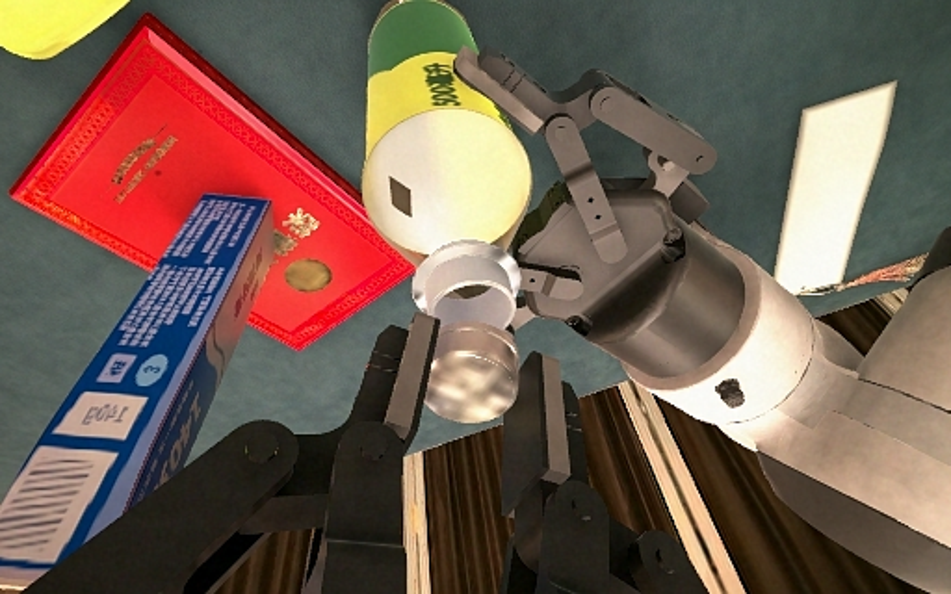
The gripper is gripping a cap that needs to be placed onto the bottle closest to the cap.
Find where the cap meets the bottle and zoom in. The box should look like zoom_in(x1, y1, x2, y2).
zoom_in(400, 260, 590, 450)
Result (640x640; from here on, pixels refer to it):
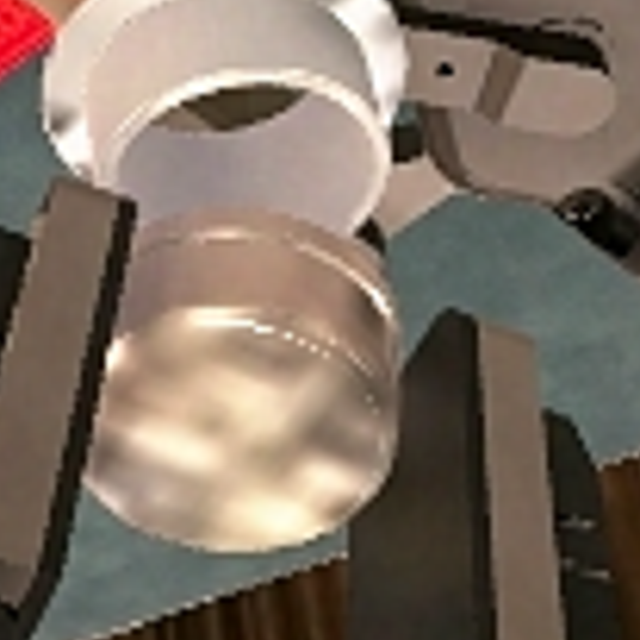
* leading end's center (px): [236, 335]
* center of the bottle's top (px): [244, 183]
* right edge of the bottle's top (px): [393, 156]
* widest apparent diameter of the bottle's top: 302 px
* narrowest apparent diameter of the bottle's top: 209 px
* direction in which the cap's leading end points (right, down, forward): [0.04, -0.57, 0.82]
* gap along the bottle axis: 5.4 mm
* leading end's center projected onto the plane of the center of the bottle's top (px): [228, 287]
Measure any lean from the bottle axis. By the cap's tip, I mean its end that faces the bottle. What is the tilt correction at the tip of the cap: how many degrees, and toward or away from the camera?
11° toward the camera
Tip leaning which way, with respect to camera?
Away from the camera.
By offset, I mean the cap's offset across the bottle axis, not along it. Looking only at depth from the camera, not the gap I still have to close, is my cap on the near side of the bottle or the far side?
It's on the far side.
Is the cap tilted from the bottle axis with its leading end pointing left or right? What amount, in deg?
9 degrees right
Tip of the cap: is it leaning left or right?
Right.
